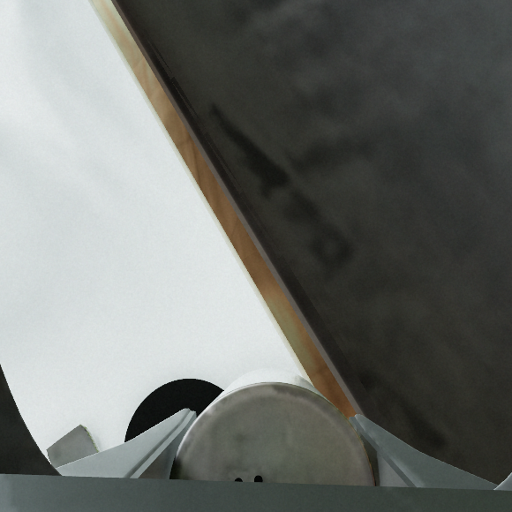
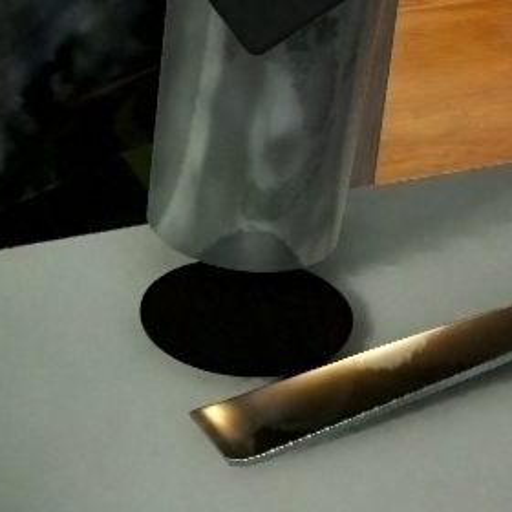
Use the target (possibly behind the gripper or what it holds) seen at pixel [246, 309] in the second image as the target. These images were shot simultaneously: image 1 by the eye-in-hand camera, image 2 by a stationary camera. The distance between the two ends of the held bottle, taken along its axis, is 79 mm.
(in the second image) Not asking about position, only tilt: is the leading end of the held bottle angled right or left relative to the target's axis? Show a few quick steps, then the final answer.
Leading end at (242, 223)
20 mm back along its center line: (258, 110)
If it were straight, that would be at (250, 110)
The difference has a component of 8.7 px right
At about 6.34 px/mm, that's 8.7 / 6.34 = 1.4 mm
Its back end leans asin(1.4 / 20) = 4° that way, so its leading end points left
Answer: Left
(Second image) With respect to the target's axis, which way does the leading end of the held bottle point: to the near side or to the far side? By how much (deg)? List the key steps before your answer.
Leading end at (242, 223)
20 mm back along its center line: (258, 110)
If it were straight, that would be at (250, 110)
The difference has a component of 0.7 px to the far side
At about 2.48 px/mm, that's 0.7 / 2.48 = 0.3 mm
Its back end leans asin(0.3 / 20) = 1° that way, so its leading end points to the near side
Answer: 1 degree to the near side
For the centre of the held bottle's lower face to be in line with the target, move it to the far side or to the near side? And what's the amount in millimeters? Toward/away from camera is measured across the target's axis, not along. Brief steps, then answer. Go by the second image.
Leading end at (242, 223), target at (246, 309)
Gap along the axis ≈ 3.2 mm
Pushed straight on, it lands at (241, 240)
Its miss has a component of 68.6 px to the far side
Scale that way ≈ 3.12 px/mm
Offset = 68.6 / 3.12 = 22.0 mm
Answer: 22.0 mm to the near side
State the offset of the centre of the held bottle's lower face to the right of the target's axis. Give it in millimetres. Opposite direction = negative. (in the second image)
-1.6
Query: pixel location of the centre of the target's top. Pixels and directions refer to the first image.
(186, 448)
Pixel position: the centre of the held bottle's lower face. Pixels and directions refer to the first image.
(271, 436)
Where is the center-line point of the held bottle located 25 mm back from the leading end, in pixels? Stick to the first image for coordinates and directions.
(271, 449)
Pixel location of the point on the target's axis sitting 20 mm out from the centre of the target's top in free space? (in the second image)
(255, 191)
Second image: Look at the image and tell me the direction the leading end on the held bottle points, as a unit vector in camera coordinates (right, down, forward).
[-0.12, 0.82, 0.55]
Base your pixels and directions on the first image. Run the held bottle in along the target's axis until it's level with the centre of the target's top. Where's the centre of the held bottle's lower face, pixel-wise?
(271, 436)
